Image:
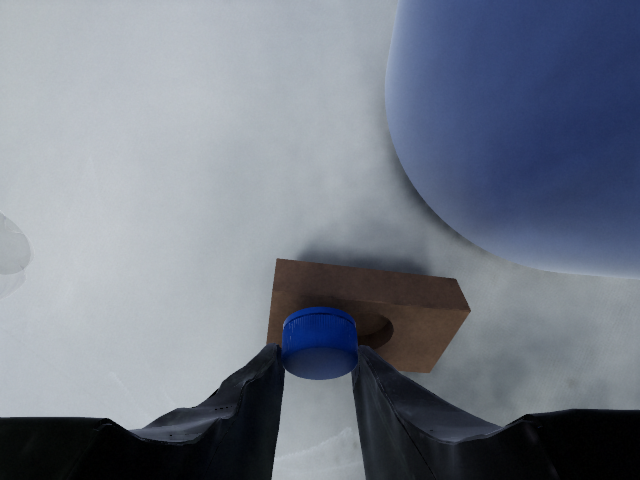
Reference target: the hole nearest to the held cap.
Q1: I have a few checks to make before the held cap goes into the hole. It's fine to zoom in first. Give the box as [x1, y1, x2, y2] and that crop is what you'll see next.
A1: [150, 180, 450, 480]
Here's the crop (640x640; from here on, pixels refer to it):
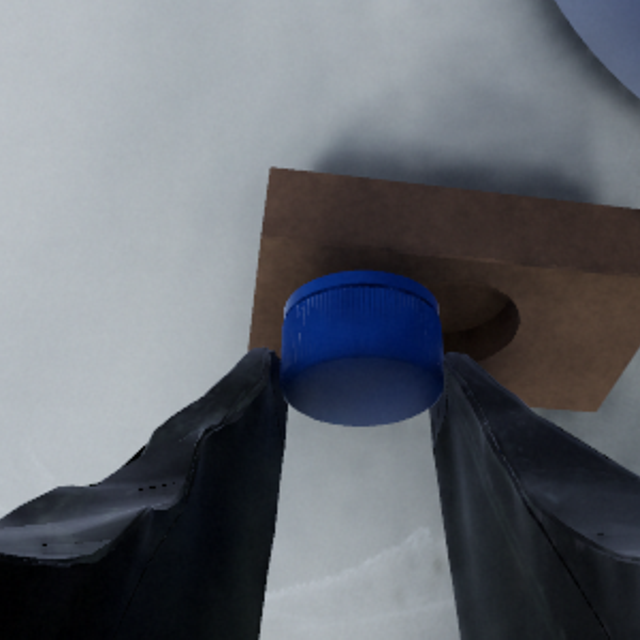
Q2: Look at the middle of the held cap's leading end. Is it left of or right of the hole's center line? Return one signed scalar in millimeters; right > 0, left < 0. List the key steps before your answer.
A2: Leading end at (361,314), hole at (451,326)
Gap along the axis ≈ 12.3 mm
Pushed straight in, it lands at (360,264)
Its miss has a component of 84.8 px left
Scale that way ≈ 4.74 px/mm
Offset = 84.8 / 4.74 = 17.9 mm
Final answer: -17.9
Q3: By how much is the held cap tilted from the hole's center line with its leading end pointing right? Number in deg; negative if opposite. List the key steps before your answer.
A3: Leading end at (361,314)
10 mm back along its center line: (362,364)
If it were straight, that would be at (362,360)
The difference has a component of 0.7 px left
At about 5.6 px/mm, that's 0.7 / 5.6 = 0.1 mm
Its tail end leans asin(0.1 / 10) = 1° that way, so its leading end points right
Final answer: 1
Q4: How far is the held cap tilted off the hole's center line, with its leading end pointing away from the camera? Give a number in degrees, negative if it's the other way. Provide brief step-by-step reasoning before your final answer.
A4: Leading end at (361,314)
10 mm back along its center line: (362,364)
If it were straight, that would be at (362,360)
The difference has a component of 3.9 px away from the camera
At about 3.33 px/mm, that's 3.9 / 3.33 = 1.2 mm
Its tail end leans asin(1.2 / 10) = 7° that way, so its leading end points towards the camera
Final answer: -7
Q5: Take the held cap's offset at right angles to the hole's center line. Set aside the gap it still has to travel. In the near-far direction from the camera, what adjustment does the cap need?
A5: Move it farther from the camera.
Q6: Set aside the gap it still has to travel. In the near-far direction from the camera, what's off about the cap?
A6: It's too near the camera.
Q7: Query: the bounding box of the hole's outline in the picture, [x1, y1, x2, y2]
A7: [382, 281, 519, 366]
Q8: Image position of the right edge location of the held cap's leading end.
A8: (438,309)
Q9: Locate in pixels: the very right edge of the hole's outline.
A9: (519,321)
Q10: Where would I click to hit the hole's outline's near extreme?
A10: (449,281)
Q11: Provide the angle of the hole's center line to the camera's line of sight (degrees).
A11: 54°
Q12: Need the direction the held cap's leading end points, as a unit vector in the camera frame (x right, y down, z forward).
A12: [-0.01, -0.70, 0.71]
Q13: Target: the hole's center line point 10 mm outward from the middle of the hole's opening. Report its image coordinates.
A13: (456,366)
